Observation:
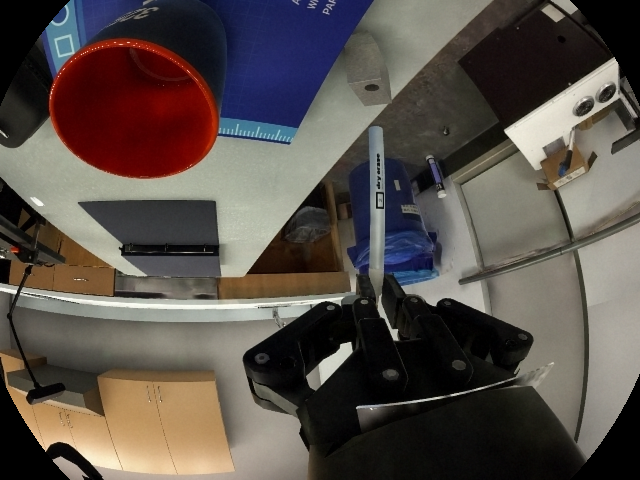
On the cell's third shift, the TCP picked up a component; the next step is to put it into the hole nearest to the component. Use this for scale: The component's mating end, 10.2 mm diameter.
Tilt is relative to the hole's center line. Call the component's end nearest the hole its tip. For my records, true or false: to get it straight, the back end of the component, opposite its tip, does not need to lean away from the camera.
False
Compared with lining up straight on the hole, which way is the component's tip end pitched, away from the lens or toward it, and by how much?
Away from the lens, 5°
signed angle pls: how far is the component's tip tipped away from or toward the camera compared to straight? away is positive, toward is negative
+5°
